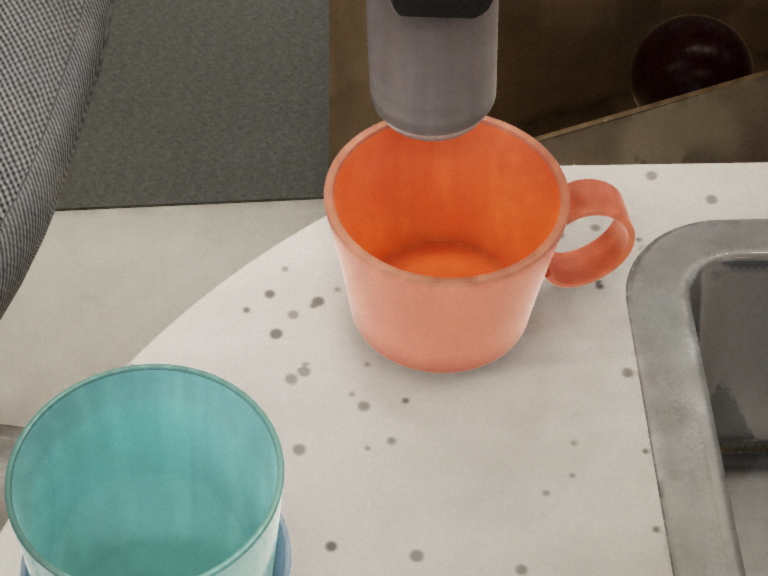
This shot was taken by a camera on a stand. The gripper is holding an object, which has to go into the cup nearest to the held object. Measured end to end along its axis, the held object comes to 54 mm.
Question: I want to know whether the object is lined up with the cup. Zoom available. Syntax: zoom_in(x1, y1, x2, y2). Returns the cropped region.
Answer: zoom_in(250, 0, 670, 420)
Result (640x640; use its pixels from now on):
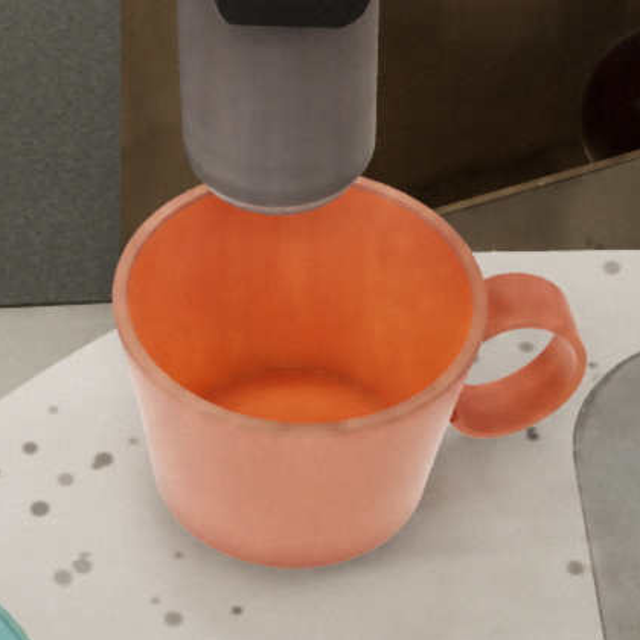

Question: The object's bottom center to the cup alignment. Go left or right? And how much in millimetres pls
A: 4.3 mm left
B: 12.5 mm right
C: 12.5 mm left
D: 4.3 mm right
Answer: D

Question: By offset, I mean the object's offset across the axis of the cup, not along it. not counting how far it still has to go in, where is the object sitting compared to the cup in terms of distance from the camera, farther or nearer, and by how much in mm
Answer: nearer, 3.7 mm

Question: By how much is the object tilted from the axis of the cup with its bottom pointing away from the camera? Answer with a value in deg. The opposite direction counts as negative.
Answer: 1
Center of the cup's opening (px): (300, 293)
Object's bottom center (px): (279, 158)
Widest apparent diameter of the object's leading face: 171 px
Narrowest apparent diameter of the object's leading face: 117 px
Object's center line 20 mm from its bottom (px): (278, 53)
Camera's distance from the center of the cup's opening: 42.5 cm

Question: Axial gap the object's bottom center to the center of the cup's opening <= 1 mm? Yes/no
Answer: No
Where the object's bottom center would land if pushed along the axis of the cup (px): (271, 308)
